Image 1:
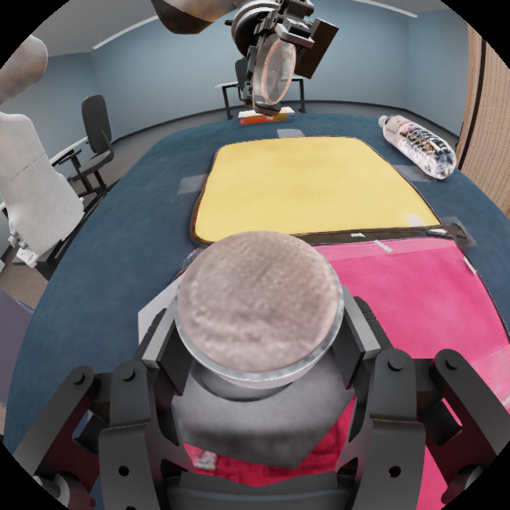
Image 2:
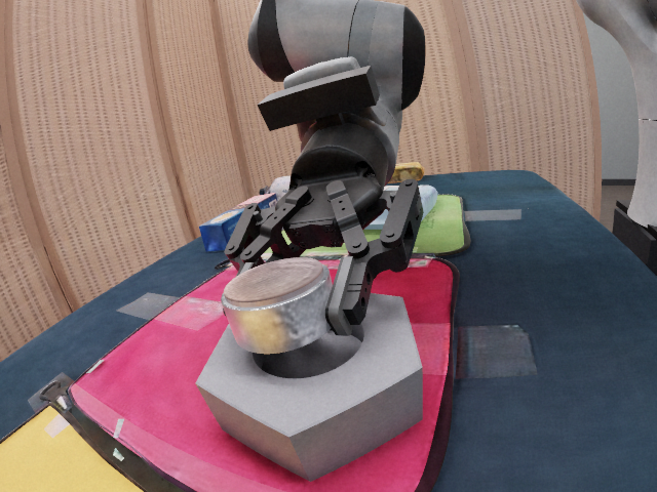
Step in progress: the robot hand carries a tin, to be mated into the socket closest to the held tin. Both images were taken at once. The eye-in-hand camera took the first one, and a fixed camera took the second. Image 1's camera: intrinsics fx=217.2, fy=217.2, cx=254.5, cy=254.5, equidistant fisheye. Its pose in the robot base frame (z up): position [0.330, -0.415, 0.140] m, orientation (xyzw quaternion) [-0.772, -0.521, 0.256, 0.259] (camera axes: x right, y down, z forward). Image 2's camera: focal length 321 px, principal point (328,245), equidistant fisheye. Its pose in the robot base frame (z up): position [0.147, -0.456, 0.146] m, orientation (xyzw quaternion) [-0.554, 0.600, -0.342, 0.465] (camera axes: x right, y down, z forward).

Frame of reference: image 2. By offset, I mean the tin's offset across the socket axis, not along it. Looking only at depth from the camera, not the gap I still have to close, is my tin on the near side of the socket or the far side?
It's on the far side.
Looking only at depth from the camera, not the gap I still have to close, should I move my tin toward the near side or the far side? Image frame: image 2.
Toward the near side.
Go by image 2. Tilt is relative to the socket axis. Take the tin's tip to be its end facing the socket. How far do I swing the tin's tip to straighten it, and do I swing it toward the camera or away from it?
4°, away from the camera
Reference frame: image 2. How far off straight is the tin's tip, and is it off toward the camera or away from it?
4°, toward the camera
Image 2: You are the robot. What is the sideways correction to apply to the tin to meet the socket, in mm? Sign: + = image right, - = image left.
+8.6 mm
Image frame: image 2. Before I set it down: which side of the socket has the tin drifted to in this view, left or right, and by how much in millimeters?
Left, 8.6 millimeters
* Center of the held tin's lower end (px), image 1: (260,321)
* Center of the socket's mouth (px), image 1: (244,335)
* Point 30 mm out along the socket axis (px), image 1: (230,306)
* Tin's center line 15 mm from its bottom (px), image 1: (258,305)
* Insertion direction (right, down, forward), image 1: [0.12, 0.67, 0.73]
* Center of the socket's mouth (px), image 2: (307,339)
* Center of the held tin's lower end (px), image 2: (286,322)
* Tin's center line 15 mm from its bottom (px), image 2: (278,298)
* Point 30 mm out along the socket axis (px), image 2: (294,292)
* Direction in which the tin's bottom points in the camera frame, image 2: [0.21, 0.94, 0.28]
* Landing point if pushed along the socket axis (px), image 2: (291,339)
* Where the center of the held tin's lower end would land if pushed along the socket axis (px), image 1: (263,331)
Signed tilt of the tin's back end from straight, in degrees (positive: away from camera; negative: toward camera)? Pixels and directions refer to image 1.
-3°
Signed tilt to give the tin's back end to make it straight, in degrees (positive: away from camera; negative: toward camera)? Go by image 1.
+3°
